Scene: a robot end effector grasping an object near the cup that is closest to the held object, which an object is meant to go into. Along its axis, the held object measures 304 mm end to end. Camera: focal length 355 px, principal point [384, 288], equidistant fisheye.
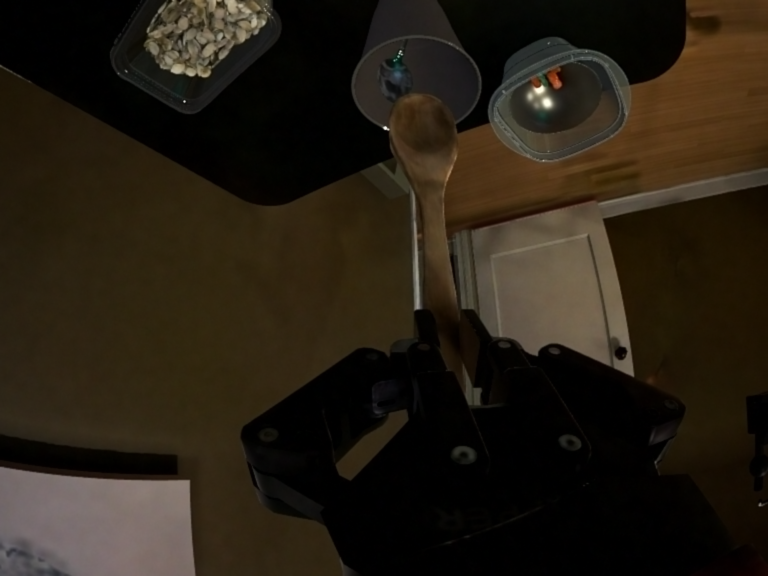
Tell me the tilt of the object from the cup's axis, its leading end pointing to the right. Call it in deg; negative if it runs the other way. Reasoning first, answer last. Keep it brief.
Leading end at [418, 96]
50 mm back along its center line: [424, 140]
If it were straight, that would be at [423, 142]
The difference has a component of 1.1 px to the right
At about 1.5 px/mm, that's 1.1 / 1.5 = 0.7 mm
Its back end leans asin(0.7 / 50) = 1° that way, so its leading end points to the left
Answer: -1

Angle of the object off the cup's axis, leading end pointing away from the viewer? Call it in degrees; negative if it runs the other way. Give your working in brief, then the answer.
If it were straight, the object would be seen about 39° from end-on
It's seen about 37° from end-on
Its back end leans 39 - 37 = 2° toward the viewer, so its leading end points away from the viewer
Answer: 2

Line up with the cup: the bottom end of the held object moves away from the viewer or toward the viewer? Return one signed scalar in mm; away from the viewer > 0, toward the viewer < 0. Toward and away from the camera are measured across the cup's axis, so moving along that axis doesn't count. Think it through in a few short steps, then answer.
Leading end at [418, 96], cup at [417, 91]
Gap along the axis ≈ 1.2 mm
Pushed straight in, it lands at [418, 95]
Its miss has a component of 4.4 px away from the viewer
Scale that way ≈ 0.99 px/mm
Offset = 4.4 / 0.99 = 4.4 mm
Answer: -4.4
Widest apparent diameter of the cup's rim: 125 px
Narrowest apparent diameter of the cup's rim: 94 px
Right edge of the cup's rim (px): [479, 88]
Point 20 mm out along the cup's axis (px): [418, 107]
